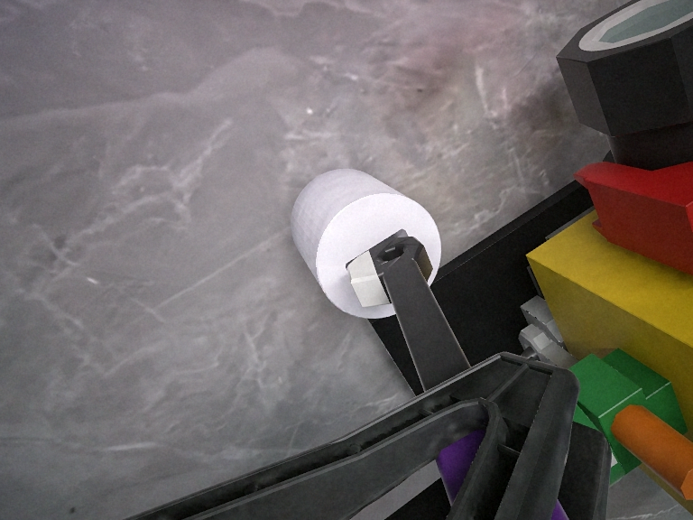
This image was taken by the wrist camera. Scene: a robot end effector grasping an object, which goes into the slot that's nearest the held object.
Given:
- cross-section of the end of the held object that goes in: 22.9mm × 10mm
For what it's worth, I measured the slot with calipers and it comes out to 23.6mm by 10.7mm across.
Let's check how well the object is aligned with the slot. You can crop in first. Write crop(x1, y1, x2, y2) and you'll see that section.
crop(250, 120, 570, 440)
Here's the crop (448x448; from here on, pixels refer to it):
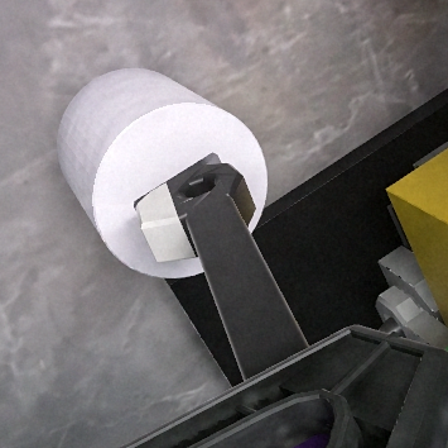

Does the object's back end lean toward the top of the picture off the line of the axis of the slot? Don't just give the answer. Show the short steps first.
Leading end at (189, 192)
50 mm back along its center line: (242, 320)
If it were straight, that would be at (292, 289)
The difference has a component of 26.9 px toward the bottom of the picture
At about 5.72 px/mm, that's 26.9 / 5.72 = 4.7 mm
Its back end leans asin(4.7 / 50) = 5° that way, so its leading end points toward the top of the picture
Answer: no

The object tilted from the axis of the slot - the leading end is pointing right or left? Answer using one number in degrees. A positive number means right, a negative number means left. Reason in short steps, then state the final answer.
Leading end at (189, 192)
50 mm back along its center line: (242, 320)
If it were straight, that would be at (292, 289)
The difference has a component of 47.0 px left
At about 5.89 px/mm, that's 47.0 / 5.89 = 8.0 mm
Its back end leans asin(8.0 / 50) = 9° that way, so its leading end points right
Answer: +9

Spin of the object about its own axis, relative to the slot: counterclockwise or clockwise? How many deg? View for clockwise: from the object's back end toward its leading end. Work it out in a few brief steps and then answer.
Across its leading end, its midline runs from (159, 205) to (220, 179)
Matched to the slot, that would run from (160, 207) to (219, 177)
So it's rolled about 5° clockwise
Answer: clockwise, 5°

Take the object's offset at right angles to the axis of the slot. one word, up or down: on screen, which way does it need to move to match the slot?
down
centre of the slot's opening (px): (183, 194)
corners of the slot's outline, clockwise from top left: (131, 202), (215, 150), (233, 186), (151, 237)
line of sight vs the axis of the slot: 26°
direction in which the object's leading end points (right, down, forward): [-0.10, -0.41, 0.91]
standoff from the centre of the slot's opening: 16.8 mm
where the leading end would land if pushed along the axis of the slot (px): (166, 170)
